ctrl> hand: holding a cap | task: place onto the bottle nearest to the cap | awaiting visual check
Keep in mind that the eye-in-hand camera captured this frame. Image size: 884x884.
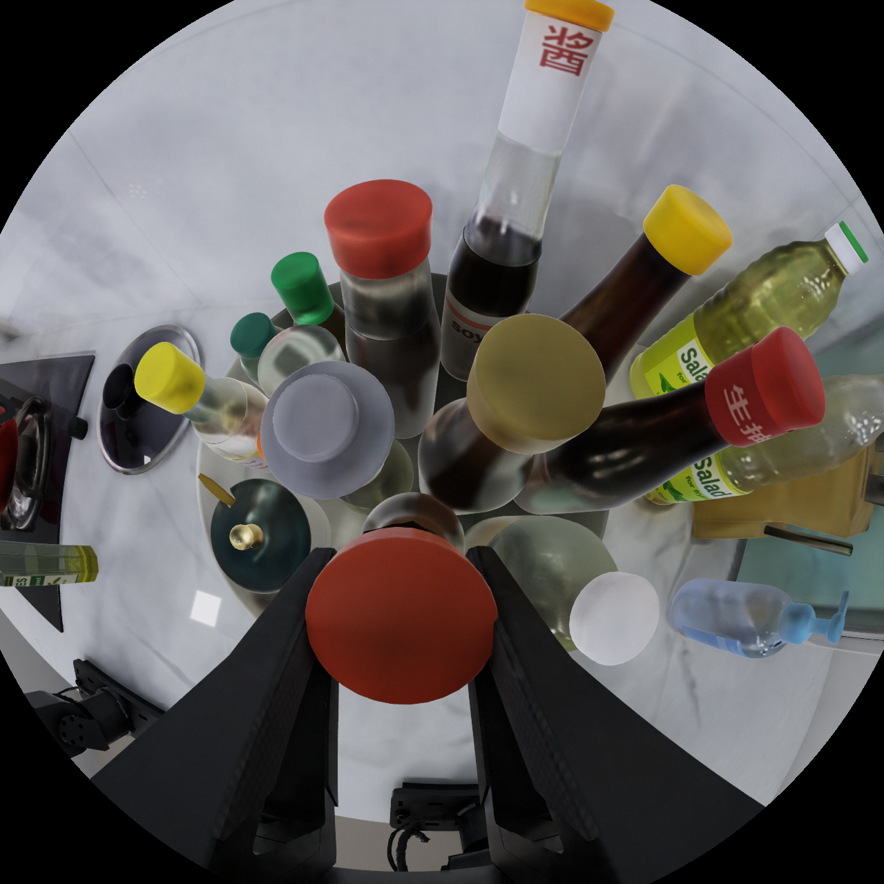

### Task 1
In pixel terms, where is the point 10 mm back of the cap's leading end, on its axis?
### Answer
(402, 623)

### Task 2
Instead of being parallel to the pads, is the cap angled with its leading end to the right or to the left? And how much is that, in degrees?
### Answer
left, 1°

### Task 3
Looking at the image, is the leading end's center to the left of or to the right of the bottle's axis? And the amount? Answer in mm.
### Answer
left, 0.1 mm

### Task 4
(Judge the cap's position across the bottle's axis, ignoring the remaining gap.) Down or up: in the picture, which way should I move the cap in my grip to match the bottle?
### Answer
up

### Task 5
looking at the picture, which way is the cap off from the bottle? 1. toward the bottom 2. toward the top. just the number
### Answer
1

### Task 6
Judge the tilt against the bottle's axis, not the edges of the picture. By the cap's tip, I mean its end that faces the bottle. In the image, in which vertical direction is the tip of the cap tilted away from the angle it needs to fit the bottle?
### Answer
Up

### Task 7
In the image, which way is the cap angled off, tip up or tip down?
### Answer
Tip up

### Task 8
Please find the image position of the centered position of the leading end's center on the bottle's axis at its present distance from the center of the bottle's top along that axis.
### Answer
(402, 586)

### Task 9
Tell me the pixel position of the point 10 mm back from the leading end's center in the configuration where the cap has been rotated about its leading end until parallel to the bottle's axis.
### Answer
(398, 616)

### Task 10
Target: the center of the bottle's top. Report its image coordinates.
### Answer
(402, 584)

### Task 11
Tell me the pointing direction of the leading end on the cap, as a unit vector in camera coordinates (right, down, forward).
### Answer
[-0.13, 0.11, 0.99]

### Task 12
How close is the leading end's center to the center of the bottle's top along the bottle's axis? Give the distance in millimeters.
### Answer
Unclear when looking along the axis: roughly 0 to 6 mm. A look from the side would help.

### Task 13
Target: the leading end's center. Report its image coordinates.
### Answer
(401, 602)

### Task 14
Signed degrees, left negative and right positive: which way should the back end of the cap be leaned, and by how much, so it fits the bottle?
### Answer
-4°

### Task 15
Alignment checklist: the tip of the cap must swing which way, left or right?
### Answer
right
